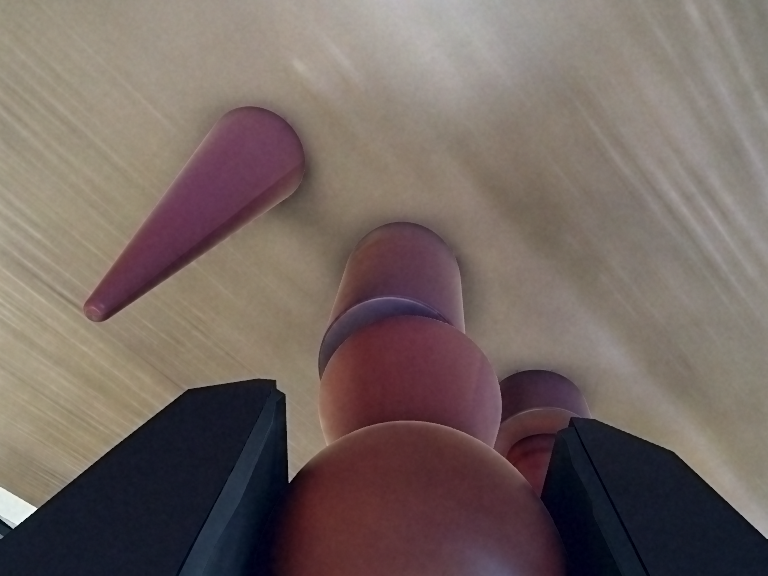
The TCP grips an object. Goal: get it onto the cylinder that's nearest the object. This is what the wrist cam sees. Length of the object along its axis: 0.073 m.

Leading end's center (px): (408, 405)
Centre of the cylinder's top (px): (392, 375)
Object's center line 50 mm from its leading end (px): (401, 545)
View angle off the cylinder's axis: 40.3 deg
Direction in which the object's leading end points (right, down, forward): [0.07, -0.09, 0.99]
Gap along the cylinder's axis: 9.7 mm
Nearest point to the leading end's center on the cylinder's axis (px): (388, 405)
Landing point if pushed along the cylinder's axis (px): (410, 375)
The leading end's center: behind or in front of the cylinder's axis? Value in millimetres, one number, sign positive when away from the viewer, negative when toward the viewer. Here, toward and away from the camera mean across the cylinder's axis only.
-0.4
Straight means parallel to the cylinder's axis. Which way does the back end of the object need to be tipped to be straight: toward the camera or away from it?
The back end needs to be tipped away from the camera.
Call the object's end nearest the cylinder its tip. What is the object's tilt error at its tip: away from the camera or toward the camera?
The tip is off by 25.1° away from the camera.
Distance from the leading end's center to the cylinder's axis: 4.3 mm
